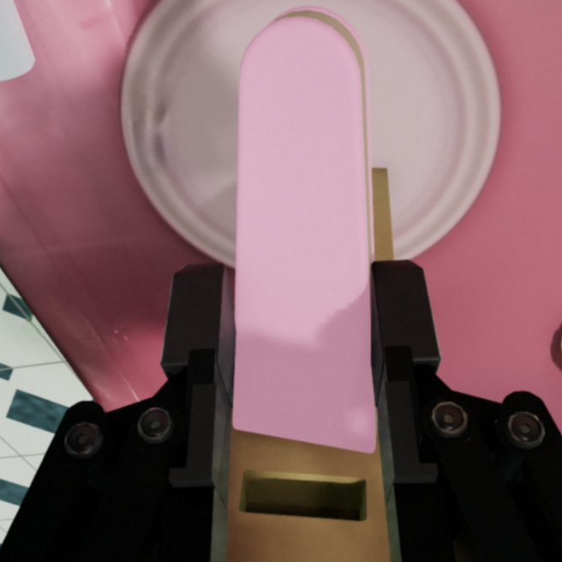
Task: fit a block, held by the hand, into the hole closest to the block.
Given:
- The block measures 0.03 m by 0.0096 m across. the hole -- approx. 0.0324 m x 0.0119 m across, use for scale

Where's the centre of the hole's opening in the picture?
[303, 494]

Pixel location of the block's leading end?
[306, 426]

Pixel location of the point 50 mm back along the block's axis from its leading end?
[308, 217]

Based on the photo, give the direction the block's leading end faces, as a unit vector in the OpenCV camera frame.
[0.02, 0.79, 0.61]

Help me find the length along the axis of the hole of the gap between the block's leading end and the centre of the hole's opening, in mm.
35.9 mm

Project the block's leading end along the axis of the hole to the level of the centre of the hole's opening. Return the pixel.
[302, 506]

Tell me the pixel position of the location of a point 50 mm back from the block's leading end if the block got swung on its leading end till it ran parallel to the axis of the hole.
[315, 242]

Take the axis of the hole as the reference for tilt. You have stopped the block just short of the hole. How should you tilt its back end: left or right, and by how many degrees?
Right, 2°

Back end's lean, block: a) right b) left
b

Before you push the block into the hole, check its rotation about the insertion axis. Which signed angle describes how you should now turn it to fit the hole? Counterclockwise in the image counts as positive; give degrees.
+10°

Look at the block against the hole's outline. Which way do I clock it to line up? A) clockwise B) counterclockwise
B

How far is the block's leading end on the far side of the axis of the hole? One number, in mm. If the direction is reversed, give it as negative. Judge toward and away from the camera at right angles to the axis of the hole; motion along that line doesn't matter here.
-3.2

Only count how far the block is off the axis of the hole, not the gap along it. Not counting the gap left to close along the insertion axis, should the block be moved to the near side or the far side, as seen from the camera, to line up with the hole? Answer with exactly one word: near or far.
far

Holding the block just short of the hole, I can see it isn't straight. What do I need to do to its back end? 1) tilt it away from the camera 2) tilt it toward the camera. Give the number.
2

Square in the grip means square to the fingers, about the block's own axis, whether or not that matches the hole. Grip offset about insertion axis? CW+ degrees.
+14°

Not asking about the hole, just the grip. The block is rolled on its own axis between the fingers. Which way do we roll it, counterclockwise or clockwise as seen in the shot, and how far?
Counterclockwise, 14°

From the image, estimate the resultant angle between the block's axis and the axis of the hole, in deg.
8°
